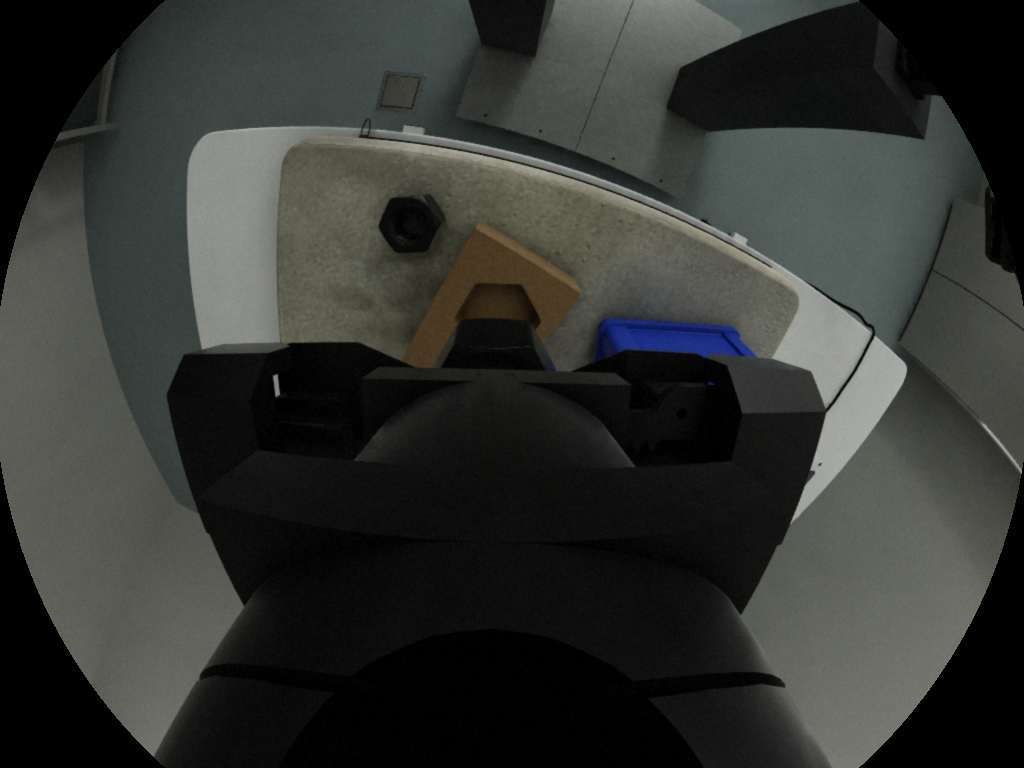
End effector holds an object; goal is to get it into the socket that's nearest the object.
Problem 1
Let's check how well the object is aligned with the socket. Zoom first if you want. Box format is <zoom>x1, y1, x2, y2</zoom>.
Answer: <zoom>350, 190, 630, 470</zoom>
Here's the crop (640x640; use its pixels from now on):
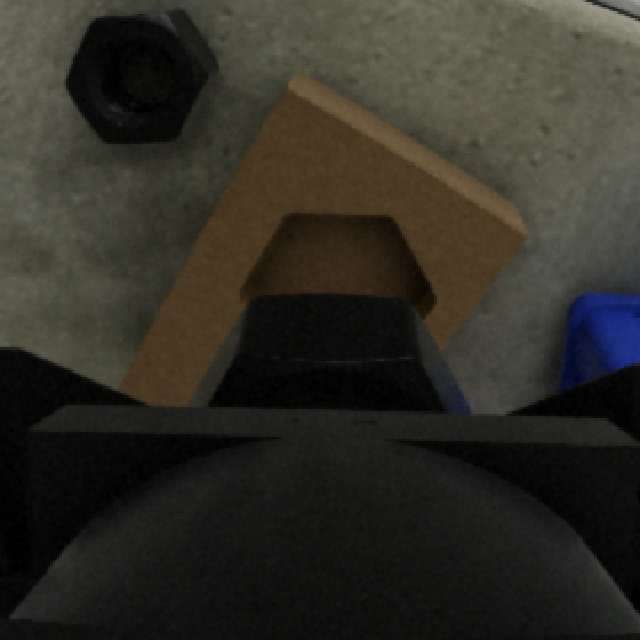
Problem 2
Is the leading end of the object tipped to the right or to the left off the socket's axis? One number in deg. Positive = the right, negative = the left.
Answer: -1
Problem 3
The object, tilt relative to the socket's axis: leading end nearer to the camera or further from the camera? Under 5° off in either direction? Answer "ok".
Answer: ok
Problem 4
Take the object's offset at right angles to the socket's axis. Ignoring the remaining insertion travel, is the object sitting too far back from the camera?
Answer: No.
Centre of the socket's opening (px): [337, 296]
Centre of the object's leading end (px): [329, 404]
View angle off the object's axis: 32°
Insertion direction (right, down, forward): [0.01, -0.56, 0.83]
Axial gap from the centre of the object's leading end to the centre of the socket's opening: 92.9 mm
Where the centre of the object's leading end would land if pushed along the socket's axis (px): [344, 252]
